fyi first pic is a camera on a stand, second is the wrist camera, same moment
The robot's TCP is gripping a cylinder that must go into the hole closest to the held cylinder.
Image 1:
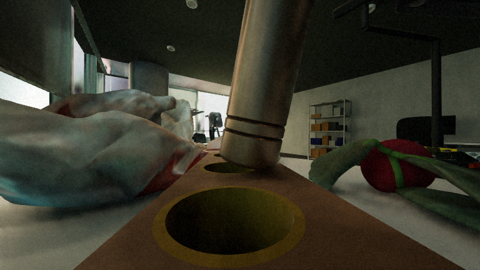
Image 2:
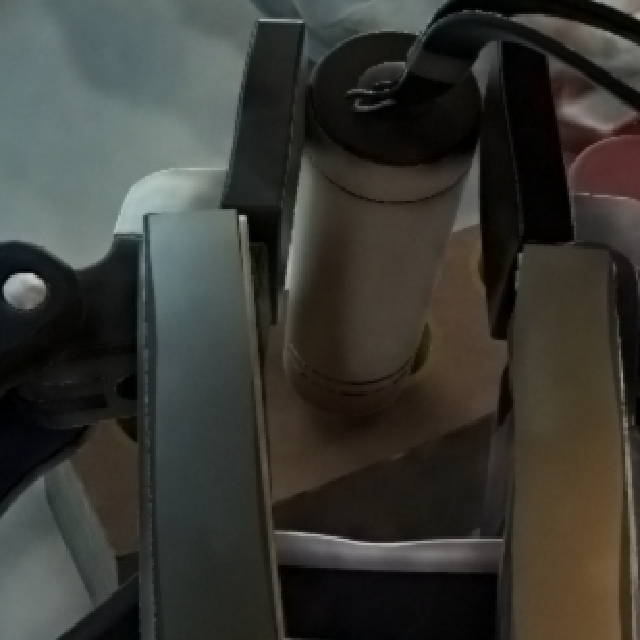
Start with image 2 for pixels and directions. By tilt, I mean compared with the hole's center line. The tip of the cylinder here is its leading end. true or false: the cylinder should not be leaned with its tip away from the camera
true

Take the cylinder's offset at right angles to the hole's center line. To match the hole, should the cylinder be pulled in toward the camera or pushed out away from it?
Pushed out

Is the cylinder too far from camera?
No

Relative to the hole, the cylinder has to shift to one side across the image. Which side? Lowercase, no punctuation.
right

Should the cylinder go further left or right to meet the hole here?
right

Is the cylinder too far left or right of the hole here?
left
